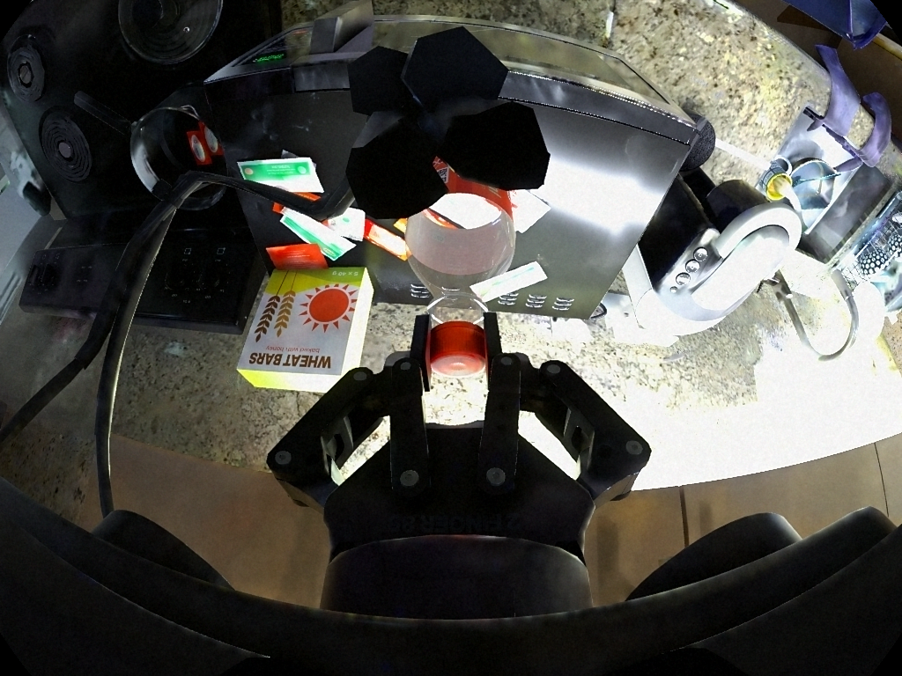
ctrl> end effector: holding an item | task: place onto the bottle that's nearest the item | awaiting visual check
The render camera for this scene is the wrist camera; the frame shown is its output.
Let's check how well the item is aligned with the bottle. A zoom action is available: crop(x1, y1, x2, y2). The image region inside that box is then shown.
crop(400, 260, 550, 410)
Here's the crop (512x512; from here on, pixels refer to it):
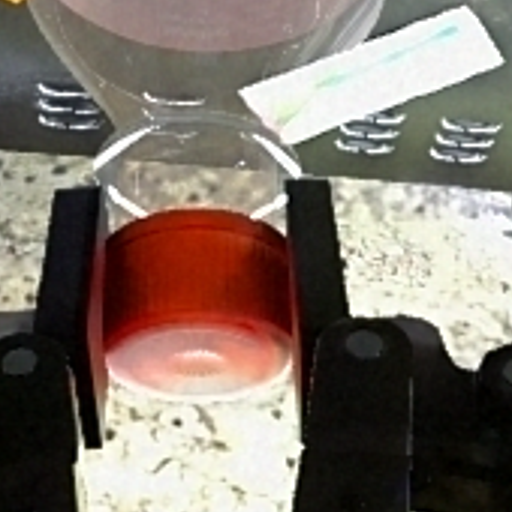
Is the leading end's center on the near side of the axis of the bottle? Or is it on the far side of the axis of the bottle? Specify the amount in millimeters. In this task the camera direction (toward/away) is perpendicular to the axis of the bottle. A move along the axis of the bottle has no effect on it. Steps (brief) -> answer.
Leading end at [197, 262], bottle at [197, 182]
Gap along the axis ≈ 17.1 mm
Pushed straight on, it lands at [199, 171]
Its miss has a component of 11.3 px to the near side
Scale that way ≈ 3.72 px/mm
Offset = 11.3 / 3.72 = 3.0 mm
Answer: Near side, 3.0 mm
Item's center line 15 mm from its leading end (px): [197, 351]
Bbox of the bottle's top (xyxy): [94, 118, 301, 239]
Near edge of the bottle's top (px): [199, 117]
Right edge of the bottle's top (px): [301, 185]
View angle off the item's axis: 58°
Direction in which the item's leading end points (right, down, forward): [0.01, -0.85, 0.52]
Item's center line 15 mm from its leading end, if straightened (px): [195, 350]
